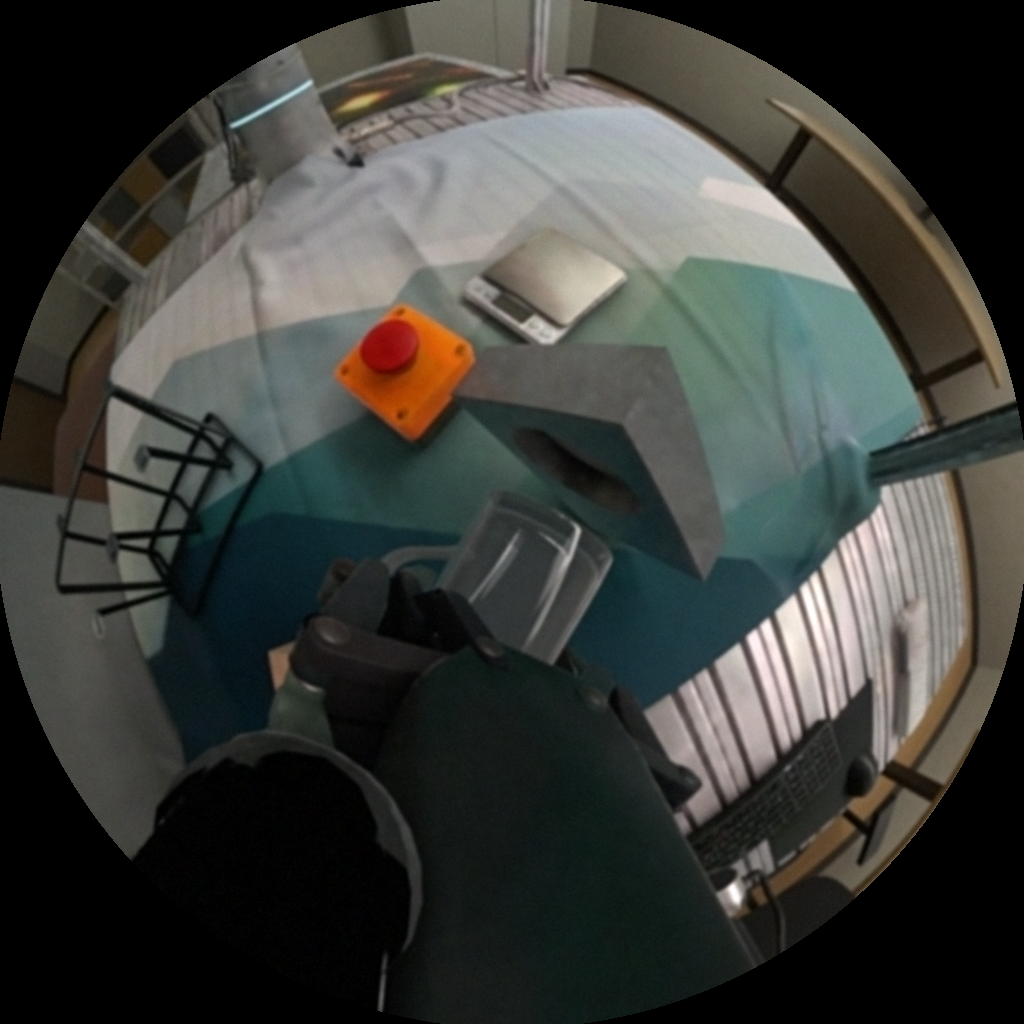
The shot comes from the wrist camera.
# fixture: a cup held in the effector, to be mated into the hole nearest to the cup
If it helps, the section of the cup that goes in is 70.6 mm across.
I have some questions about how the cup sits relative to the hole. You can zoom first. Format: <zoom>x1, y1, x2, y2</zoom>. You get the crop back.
<zoom>430, 370, 730, 670</zoom>
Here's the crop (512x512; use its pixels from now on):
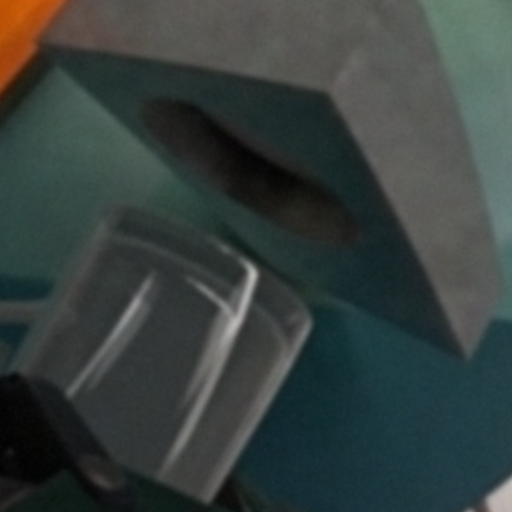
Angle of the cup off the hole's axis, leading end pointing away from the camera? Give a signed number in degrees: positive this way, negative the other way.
+7.7
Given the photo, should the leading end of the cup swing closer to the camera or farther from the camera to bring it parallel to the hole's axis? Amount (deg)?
7.7° closer
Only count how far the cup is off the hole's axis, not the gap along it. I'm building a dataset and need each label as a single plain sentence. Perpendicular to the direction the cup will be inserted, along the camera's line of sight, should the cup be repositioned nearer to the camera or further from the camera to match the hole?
It should be repositioned nearer to the camera.
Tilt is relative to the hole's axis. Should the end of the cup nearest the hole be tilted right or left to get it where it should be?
right
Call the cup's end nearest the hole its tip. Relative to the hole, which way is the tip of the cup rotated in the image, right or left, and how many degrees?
Left, 2.7 degrees
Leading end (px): (205, 269)
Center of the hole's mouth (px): (247, 177)
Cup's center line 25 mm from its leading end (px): (162, 342)
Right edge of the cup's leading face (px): (307, 327)
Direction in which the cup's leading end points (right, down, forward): [0.50, -0.84, 0.21]
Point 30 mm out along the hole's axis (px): (189, 269)
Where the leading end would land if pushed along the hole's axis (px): (251, 195)
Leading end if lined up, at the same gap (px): (197, 257)
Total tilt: 8.2°
